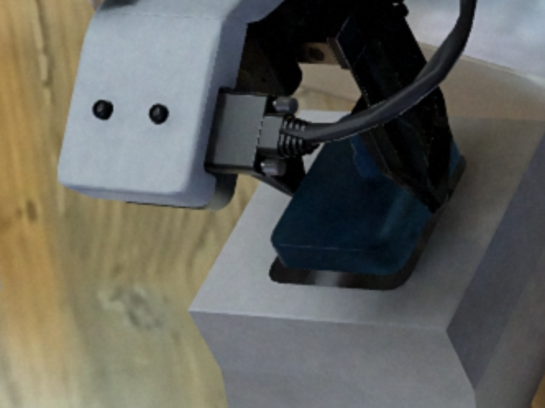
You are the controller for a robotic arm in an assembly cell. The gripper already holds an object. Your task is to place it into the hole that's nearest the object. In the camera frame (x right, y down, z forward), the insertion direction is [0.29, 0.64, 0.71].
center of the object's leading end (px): (374, 203)
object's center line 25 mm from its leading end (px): (345, 148)
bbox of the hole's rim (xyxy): [272, 140, 464, 289]
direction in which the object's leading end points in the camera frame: [0.32, 0.63, 0.71]
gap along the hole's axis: 2.6 mm
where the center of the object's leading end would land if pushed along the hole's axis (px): (376, 209)
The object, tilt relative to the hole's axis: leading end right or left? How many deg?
right, 1°
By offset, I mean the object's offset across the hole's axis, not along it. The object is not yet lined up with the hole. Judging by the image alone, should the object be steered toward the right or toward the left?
Toward the left
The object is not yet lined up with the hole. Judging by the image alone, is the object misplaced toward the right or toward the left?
Toward the right
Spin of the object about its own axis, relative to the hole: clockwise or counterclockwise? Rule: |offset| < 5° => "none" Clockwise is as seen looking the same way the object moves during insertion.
none
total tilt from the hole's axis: 1°
